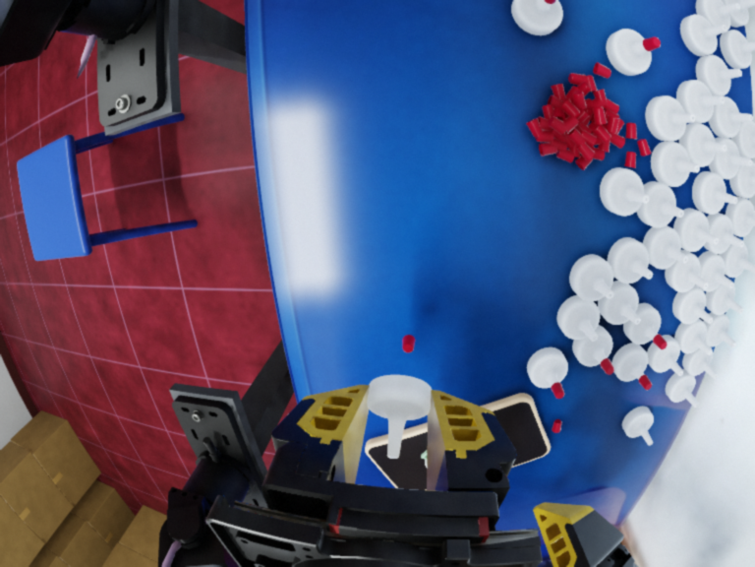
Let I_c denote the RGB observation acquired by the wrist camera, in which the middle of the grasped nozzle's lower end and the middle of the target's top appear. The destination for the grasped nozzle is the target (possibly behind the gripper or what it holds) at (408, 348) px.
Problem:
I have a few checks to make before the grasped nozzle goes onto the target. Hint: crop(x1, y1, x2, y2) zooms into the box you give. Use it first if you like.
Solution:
crop(320, 300, 480, 460)
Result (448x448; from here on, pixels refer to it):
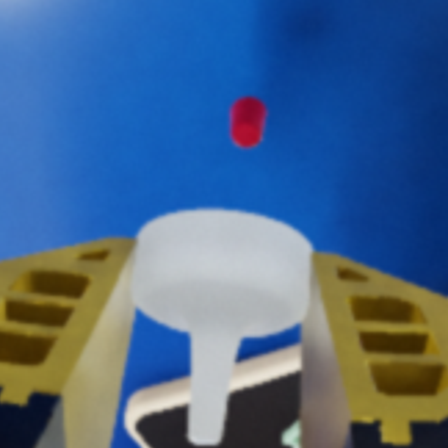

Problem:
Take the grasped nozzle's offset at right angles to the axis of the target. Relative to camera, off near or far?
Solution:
Near

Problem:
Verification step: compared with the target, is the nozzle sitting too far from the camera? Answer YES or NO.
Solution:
NO

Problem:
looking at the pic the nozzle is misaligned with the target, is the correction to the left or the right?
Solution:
to the right

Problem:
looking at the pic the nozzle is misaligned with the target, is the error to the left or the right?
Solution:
to the left

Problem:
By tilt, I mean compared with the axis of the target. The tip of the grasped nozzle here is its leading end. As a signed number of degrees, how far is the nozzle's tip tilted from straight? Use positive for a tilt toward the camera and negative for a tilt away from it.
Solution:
+26°

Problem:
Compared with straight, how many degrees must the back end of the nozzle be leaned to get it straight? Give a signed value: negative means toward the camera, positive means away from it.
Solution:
-26°

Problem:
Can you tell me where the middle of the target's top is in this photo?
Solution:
(246, 136)

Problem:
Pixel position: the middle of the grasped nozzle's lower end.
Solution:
(224, 250)

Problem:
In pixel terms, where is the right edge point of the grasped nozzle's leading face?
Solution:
(313, 258)

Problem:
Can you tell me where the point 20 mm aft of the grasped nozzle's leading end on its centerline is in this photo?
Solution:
(213, 353)

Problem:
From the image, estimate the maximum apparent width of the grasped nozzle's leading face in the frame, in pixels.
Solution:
178

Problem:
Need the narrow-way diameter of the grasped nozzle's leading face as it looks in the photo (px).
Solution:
76

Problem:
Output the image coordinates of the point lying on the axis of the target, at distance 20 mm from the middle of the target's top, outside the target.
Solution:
(241, 187)

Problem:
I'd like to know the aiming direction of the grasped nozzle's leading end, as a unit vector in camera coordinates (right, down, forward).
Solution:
[0.12, -0.74, 0.66]

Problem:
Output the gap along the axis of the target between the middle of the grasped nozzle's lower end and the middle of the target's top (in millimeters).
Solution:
46.7

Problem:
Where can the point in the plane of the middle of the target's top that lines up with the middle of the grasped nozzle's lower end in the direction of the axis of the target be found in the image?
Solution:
(239, 119)

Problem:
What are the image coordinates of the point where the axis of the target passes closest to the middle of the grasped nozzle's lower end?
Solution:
(233, 269)
